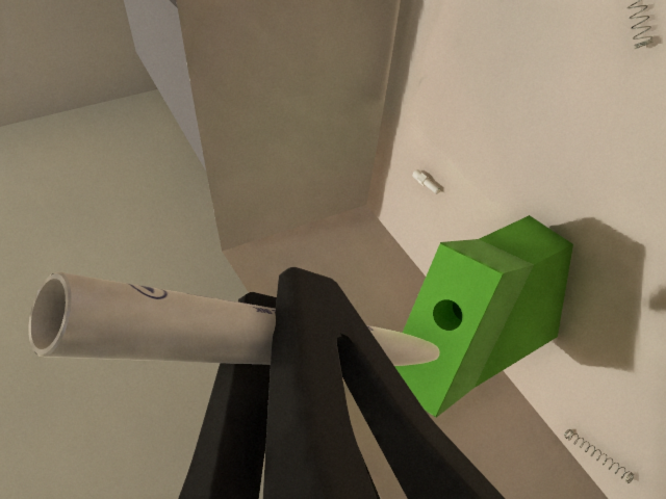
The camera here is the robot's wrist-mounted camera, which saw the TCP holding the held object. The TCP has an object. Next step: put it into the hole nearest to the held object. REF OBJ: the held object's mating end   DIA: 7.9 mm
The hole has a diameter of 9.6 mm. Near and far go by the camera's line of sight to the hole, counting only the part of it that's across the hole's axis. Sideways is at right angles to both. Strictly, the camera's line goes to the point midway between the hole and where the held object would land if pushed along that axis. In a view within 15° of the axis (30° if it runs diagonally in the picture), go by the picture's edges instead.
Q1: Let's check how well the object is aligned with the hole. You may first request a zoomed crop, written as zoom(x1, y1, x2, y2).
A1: zoom(390, 260, 530, 400)
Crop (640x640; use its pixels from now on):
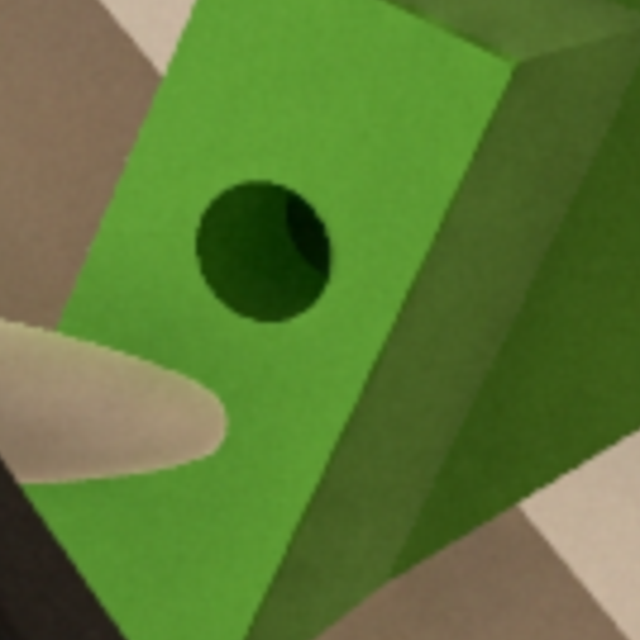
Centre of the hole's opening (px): (262, 251)
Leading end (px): (195, 421)
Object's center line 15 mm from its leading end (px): (80, 410)
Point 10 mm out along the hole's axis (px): (200, 275)
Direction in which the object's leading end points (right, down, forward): [0.60, 0.21, 0.77]
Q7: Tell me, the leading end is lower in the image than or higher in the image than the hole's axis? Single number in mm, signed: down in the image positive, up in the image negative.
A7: +8.1
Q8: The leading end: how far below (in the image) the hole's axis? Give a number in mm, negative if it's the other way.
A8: +8.1
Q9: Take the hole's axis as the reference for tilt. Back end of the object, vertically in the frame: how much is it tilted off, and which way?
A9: 14°, up
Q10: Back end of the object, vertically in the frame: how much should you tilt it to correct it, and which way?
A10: 14°, down
